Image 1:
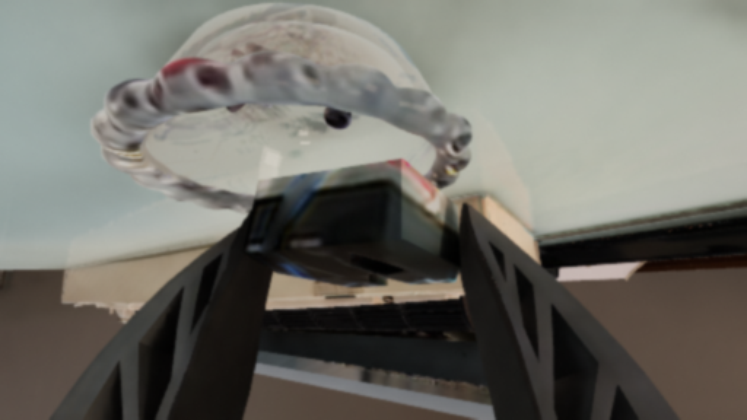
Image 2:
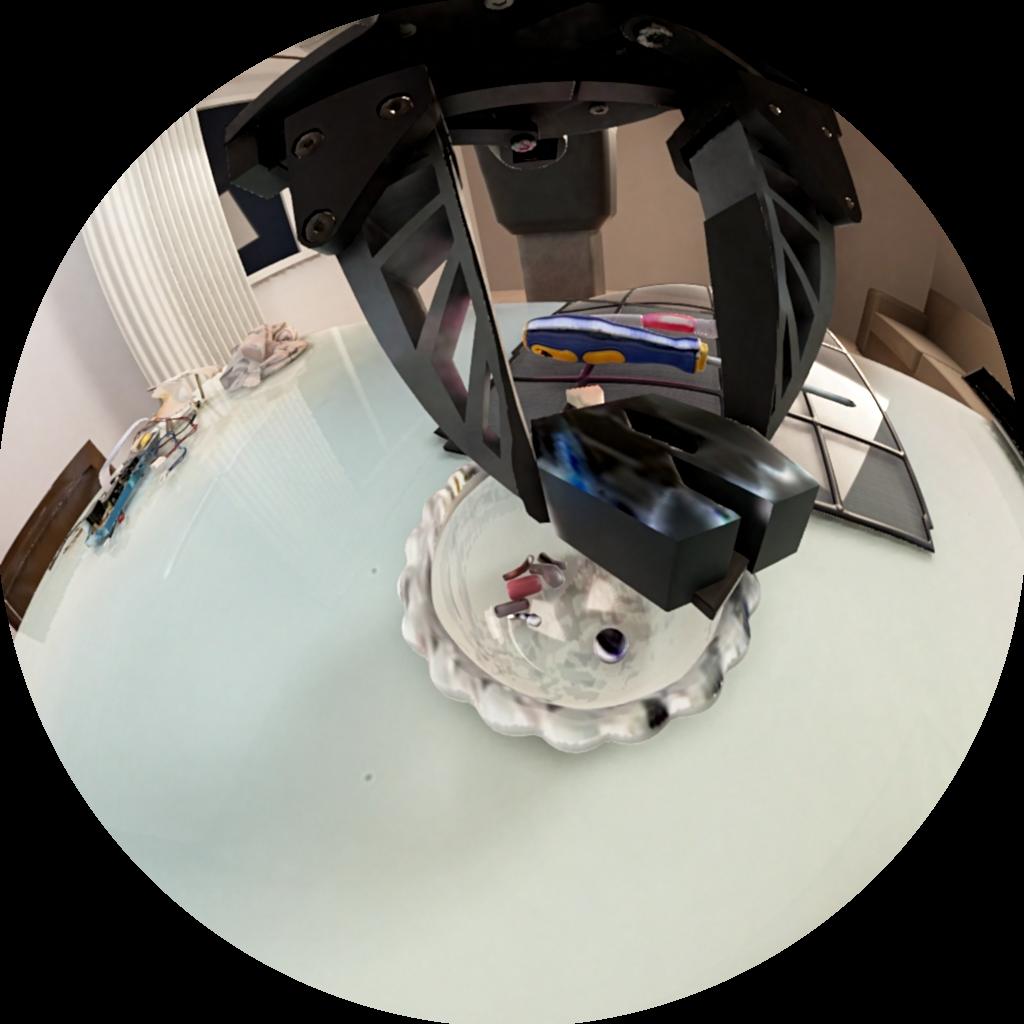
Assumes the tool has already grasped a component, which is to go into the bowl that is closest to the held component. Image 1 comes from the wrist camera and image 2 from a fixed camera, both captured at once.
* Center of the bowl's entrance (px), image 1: [306, 182]
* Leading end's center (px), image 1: [370, 211]
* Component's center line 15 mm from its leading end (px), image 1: [370, 264]
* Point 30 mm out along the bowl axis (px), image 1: [305, 294]
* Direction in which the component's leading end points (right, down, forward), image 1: [0.00, -0.92, 0.39]
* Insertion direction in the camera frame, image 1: [-0.04, -0.97, 0.23]
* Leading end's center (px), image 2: [659, 512]
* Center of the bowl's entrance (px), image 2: [580, 540]
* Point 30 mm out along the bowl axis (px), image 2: [578, 434]
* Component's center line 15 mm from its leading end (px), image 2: [664, 452]
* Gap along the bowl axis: 8.5 mm
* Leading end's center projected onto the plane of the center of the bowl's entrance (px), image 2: [653, 536]
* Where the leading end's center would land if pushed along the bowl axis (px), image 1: [368, 181]
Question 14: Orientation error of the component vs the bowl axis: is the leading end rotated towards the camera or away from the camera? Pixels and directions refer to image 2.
Towards
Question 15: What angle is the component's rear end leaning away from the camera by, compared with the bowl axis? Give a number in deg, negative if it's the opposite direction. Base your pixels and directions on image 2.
9
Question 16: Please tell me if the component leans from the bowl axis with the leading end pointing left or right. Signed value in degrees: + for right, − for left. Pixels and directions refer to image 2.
4
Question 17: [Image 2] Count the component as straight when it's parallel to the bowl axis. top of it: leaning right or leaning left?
left
